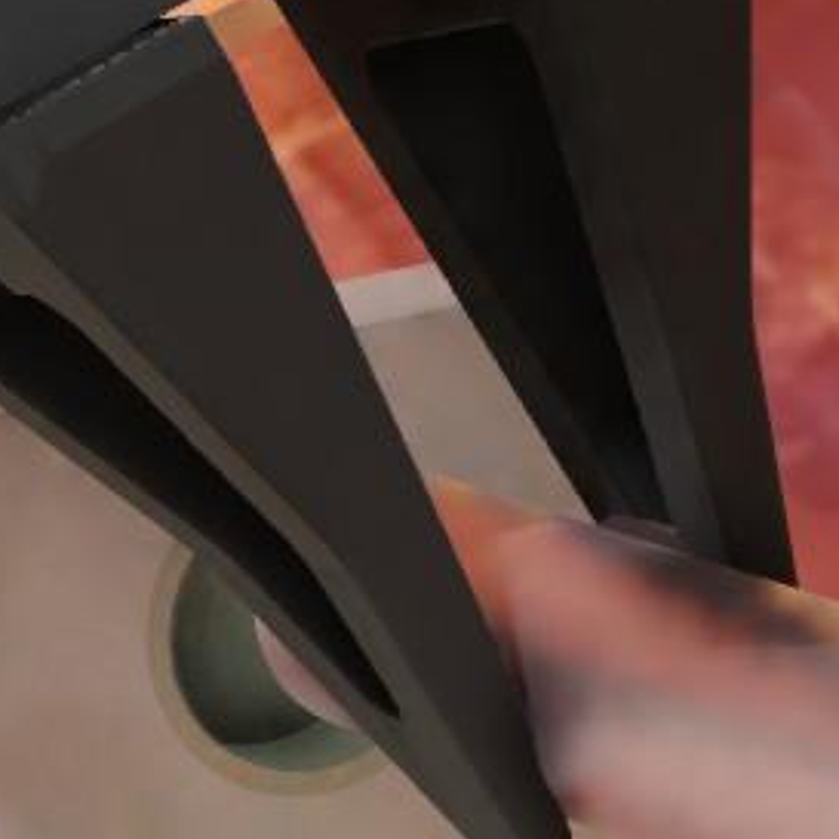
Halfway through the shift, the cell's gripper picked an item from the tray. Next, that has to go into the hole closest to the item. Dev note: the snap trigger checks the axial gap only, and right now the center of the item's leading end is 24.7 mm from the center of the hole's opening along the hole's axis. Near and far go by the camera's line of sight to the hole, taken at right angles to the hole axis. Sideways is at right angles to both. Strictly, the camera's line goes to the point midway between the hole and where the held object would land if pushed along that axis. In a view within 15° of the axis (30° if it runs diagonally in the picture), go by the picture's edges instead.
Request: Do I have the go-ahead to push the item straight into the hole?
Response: No. Move the item 5 mm down in the image and 6 mm away from the camera. Then slide it straight in.
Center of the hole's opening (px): (306, 628)
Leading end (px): (377, 596)
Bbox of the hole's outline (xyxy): [170, 484, 441, 771]
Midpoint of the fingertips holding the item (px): (649, 774)
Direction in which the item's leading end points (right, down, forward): [-0.40, -0.14, 0.91]
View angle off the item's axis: 25.1 degrees
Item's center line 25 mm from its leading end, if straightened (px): (493, 644)
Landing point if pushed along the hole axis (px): (271, 552)
